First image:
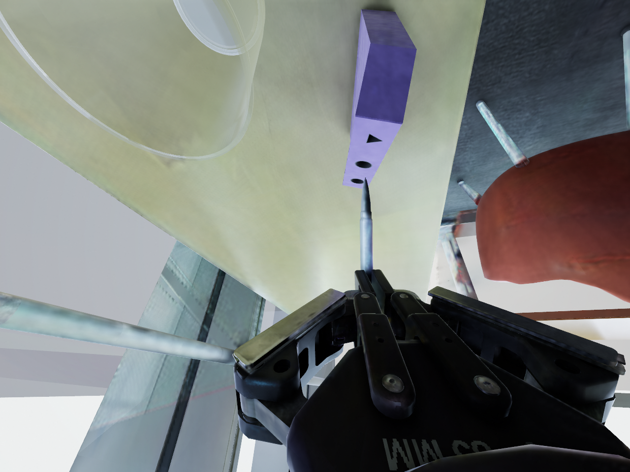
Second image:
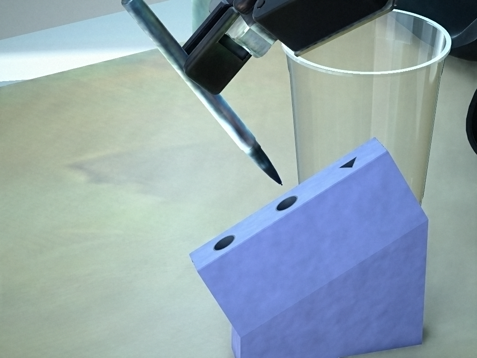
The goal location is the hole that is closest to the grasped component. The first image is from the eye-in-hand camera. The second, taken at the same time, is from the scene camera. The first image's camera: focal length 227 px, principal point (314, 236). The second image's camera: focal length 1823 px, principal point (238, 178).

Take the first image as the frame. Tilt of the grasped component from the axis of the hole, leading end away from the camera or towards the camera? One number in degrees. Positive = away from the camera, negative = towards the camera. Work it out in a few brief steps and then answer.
If it were straight, the grasped component would be seen about 68° from end-on
It's seen about 76° from end-on
Its tail end leans 76 - 68 = 8° away from the camera, so its leading end points towards the camera
=> -8
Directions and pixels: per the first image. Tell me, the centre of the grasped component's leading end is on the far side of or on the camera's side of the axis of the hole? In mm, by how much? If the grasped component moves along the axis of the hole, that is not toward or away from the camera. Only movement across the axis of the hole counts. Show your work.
The first image: leading end at (365, 177), hole at (363, 164)
The second image: leading end at (282, 185), hole at (286, 203)
Let g be the gap along the axis, d the offset away from the first image's camera, and s the offset to the right in the first image
s ≈ 3.2 mm
In the first image it looks 8.5 mm out along the axis: 0.91 g + 0.41 d = 8.5
In the second image it looks 2.8 mm across the axis (right is positive): -1.0 d + 0.09 s = 2.8
Solving: g = 10.5 mm, d = -2.5 mm
=> 2.5 mm to the camera's side
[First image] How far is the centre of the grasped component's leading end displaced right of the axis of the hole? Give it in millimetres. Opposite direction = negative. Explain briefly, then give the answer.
Leading end at (365, 177), hole at (363, 164)
Gap along the axis ≈ 10.5 mm
Pushed straight in, it lands at (368, 163)
Its miss has a component of 4.5 px right
Scale that way ≈ 1.38 px/mm
Offset = 4.5 / 1.38 = 3.3 mm
=> 3.3
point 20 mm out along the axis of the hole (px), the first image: (358, 190)
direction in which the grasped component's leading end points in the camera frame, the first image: [-0.01, -1.00, 0.00]
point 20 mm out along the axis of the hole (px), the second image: (266, 170)
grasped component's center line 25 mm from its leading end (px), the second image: (254, 150)
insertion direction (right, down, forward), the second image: [0.50, 0.79, 0.35]
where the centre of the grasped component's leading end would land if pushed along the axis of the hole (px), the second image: (292, 202)
